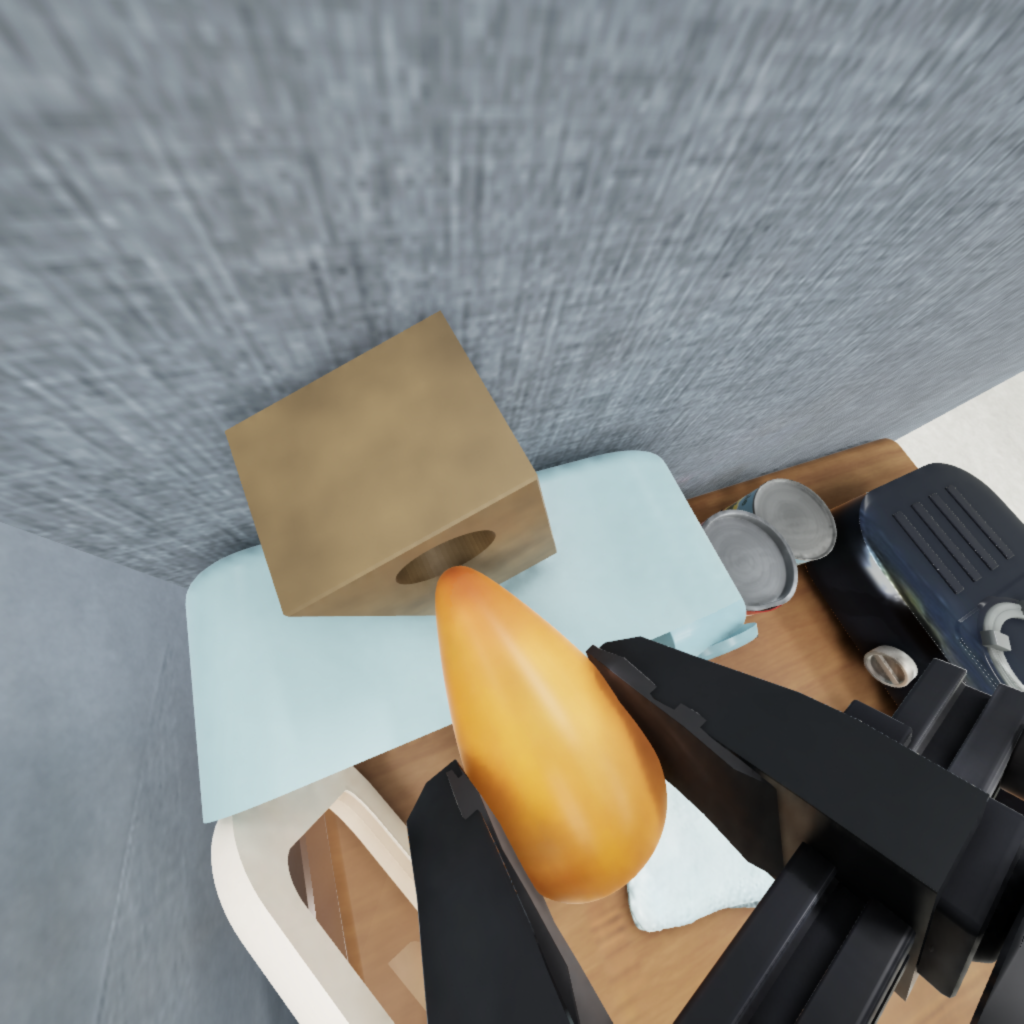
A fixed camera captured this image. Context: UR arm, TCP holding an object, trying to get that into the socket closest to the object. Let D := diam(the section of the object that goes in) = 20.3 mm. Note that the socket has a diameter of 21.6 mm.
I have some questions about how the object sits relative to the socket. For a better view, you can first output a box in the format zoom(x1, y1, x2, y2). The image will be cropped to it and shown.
zoom(280, 530, 770, 1020)
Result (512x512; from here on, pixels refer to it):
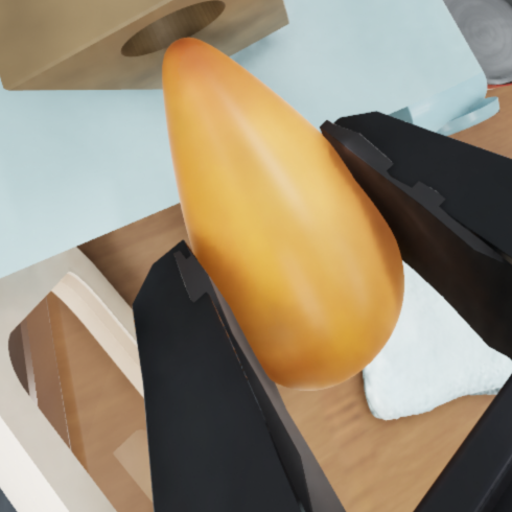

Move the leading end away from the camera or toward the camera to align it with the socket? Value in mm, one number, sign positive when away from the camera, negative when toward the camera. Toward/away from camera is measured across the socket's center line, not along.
-4

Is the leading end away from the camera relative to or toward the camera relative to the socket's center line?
Away

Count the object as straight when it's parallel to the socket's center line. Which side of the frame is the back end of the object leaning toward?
Right

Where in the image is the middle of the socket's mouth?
[175, 29]

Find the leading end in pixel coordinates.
[175, 40]

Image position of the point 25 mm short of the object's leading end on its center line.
[242, 154]

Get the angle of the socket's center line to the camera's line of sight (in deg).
74.9°

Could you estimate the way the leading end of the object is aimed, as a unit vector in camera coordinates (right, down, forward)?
[-0.53, -0.80, 0.28]

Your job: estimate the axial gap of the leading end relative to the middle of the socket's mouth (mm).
1 mm

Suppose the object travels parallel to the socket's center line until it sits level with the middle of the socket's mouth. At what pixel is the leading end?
[173, 36]

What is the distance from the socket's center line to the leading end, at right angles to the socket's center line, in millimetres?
4 mm
